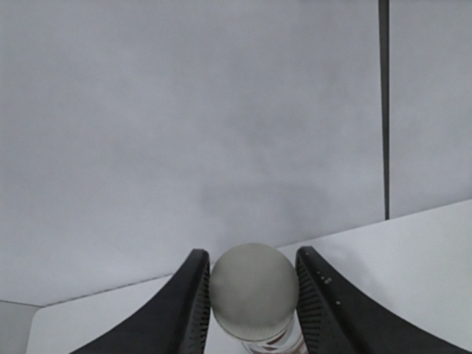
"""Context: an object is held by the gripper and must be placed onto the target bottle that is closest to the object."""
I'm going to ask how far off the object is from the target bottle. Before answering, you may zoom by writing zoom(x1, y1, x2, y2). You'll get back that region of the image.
zoom(160, 174, 340, 354)
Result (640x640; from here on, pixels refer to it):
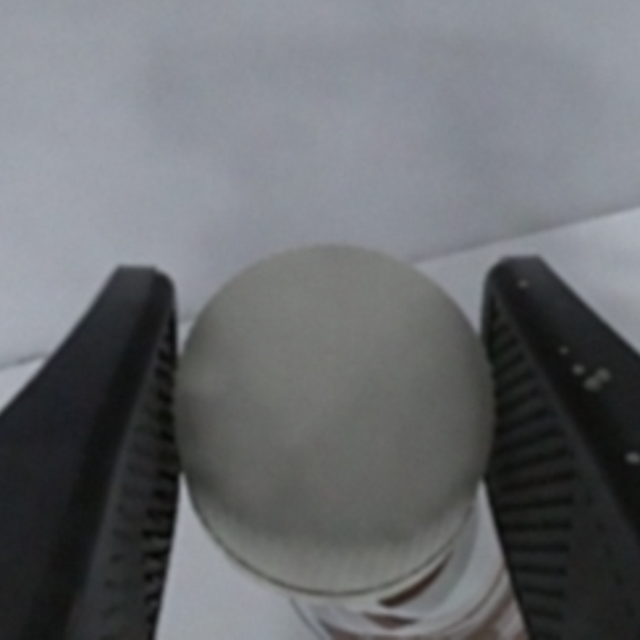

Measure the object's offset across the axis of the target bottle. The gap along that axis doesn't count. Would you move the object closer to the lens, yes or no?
Yes

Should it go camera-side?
Yes.

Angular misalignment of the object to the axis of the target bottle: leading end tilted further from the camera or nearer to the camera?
Further

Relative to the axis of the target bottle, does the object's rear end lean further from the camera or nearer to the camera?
Nearer

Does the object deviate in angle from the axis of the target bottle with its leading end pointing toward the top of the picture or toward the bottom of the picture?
Down

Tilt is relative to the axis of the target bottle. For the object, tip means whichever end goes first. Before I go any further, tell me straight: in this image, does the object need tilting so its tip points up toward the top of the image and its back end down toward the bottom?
Yes
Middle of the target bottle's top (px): x=366, y=503
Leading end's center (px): x=330, y=443
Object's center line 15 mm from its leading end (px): x=333, y=382
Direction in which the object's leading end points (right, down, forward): [0.02, 0.67, 0.74]
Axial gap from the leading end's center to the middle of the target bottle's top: 9.5 mm
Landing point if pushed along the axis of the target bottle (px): x=358, y=456
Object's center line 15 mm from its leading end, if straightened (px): x=277, y=420
